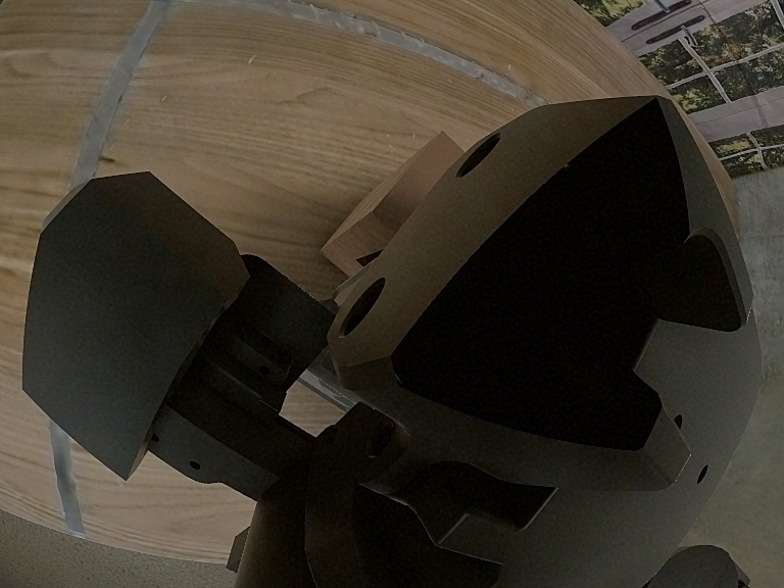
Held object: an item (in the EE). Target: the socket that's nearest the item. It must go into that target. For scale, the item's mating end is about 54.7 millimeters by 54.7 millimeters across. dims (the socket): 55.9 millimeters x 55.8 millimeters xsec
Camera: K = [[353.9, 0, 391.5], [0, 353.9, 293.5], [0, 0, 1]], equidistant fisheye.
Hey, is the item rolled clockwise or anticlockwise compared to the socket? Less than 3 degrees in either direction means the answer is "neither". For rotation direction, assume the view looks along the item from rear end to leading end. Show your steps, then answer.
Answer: Across its leading end, its midline runs from (356, 271) to (439, 337)
Matched to the socket, that would run from (357, 271) to (438, 337)
So it's rolled about 2° anticlockwise
Final answer: neither
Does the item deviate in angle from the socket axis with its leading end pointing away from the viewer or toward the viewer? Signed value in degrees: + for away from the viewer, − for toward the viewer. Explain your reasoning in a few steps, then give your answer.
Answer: If it were straight, the item would be seen about 78° from end-on
It's seen about 65° from end-on
Its rear end leans 78 - 65 = 13° toward the viewer, so its leading end points away from the viewer
Final answer: 13
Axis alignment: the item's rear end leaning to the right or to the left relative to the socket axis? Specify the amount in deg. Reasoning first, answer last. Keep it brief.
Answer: Leading end at (399, 305)
50 mm back along its center line: (348, 393)
If it were straight, that would be at (339, 388)
The difference has a component of 9.9 px to the right
At about 2.17 px/mm, that's 9.9 / 2.17 = 4.6 mm
Its rear end leans asin(4.6 / 50) = 5° that way, so its leading end points to the left
Final answer: Right, 5 degrees
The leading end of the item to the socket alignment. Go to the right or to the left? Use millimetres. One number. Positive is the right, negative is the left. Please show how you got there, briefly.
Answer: Leading end at (399, 305), socket at (411, 290)
Gap along the axis ≈ 10.0 mm
Pushed straight in, it lands at (411, 290)
Its miss has a component of 0.5 px to the left
Scale that way ≈ 2.0 px/mm
Offset = 0.5 / 2.0 = 0.2 mm
Final answer: 0.2
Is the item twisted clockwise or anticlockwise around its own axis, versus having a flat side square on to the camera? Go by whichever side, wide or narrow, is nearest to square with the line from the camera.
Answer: Clockwise
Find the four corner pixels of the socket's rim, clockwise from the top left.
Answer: (355, 259), (389, 247), (479, 327), (426, 320)
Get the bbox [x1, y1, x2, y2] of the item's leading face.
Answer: [338, 253, 473, 342]
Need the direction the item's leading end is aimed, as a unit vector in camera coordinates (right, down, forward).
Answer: [0.47, -0.77, 0.44]
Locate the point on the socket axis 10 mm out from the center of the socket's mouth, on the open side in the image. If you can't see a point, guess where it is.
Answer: (400, 306)
